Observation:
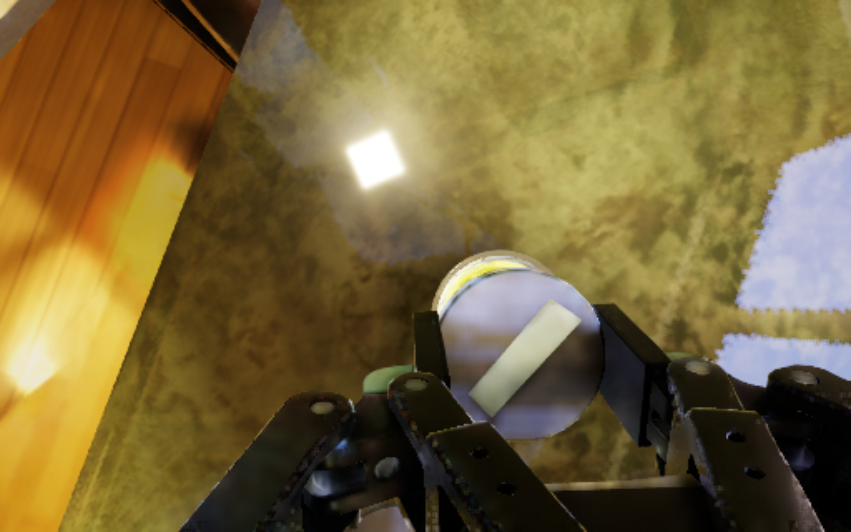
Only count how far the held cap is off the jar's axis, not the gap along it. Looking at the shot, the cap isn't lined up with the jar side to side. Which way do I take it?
Left
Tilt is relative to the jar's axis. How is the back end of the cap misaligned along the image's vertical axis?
Tilted down
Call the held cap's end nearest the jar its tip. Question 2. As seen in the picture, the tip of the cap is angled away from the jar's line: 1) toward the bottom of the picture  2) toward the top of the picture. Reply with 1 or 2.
2
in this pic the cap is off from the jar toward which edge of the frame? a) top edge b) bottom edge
b
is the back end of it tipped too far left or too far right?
right
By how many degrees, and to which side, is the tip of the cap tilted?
3° to the left
